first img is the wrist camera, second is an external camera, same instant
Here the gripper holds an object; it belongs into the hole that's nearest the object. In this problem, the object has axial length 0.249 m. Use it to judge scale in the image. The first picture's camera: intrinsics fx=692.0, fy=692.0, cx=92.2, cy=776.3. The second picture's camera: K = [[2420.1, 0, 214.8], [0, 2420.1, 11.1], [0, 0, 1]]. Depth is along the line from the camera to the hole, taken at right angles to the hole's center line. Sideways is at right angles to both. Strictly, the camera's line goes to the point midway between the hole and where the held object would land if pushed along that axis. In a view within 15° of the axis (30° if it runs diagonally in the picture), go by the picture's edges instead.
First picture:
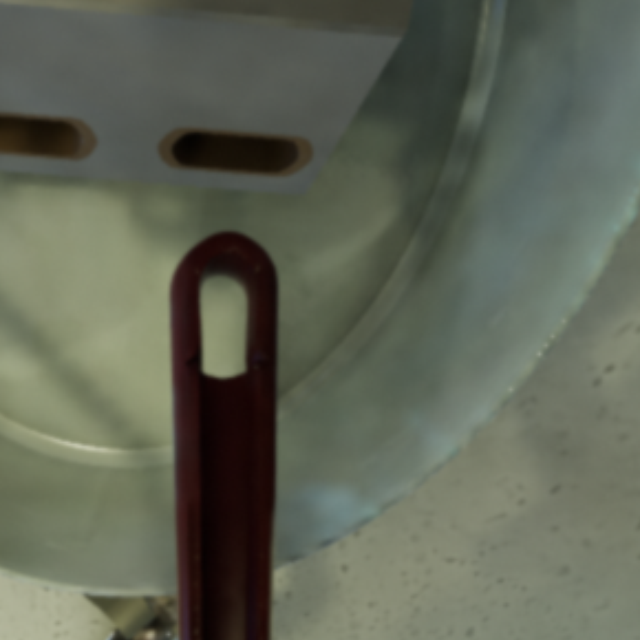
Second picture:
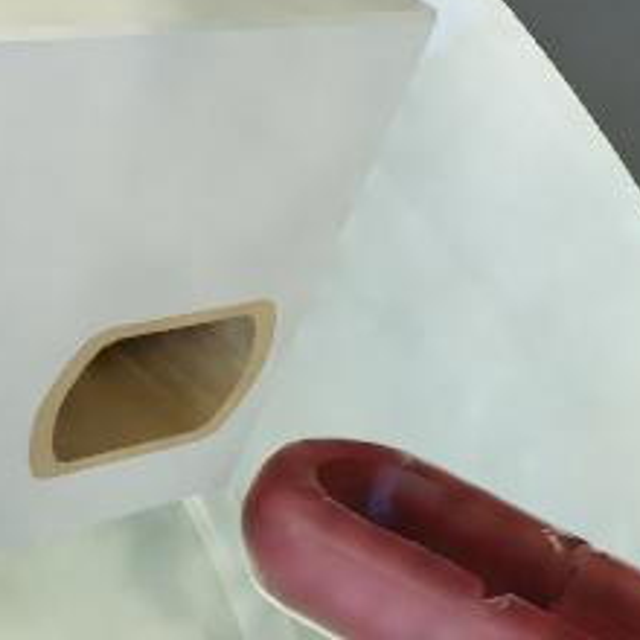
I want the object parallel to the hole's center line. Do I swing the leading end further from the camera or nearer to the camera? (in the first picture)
Nearer
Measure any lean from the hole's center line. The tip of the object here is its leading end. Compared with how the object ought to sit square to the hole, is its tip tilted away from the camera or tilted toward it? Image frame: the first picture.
Away from the camera
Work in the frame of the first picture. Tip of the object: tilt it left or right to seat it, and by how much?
Right by 7°
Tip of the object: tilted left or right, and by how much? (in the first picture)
Left by 7°
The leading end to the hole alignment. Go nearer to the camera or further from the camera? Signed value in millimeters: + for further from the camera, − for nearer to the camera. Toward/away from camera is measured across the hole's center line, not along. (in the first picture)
0
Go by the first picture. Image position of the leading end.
[223, 236]
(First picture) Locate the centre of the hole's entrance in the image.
[234, 153]
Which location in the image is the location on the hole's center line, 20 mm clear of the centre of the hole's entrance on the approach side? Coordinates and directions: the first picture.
[220, 284]
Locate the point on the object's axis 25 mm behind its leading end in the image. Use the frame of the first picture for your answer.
[223, 382]
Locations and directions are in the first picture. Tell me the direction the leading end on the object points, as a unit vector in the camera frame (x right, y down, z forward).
[-0.03, -0.98, -0.17]
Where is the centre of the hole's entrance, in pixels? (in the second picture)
[157, 387]
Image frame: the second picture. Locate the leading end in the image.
[262, 481]
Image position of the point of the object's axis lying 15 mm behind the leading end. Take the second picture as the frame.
[426, 570]
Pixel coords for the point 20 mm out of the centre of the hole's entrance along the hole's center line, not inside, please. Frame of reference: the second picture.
[335, 540]
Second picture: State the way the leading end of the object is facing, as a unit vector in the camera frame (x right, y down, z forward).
[-0.79, -0.33, 0.51]
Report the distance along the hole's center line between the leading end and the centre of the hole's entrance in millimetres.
12 mm
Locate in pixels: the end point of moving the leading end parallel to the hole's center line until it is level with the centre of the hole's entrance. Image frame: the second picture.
[153, 388]
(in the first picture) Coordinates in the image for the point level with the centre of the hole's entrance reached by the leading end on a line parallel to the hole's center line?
[232, 153]
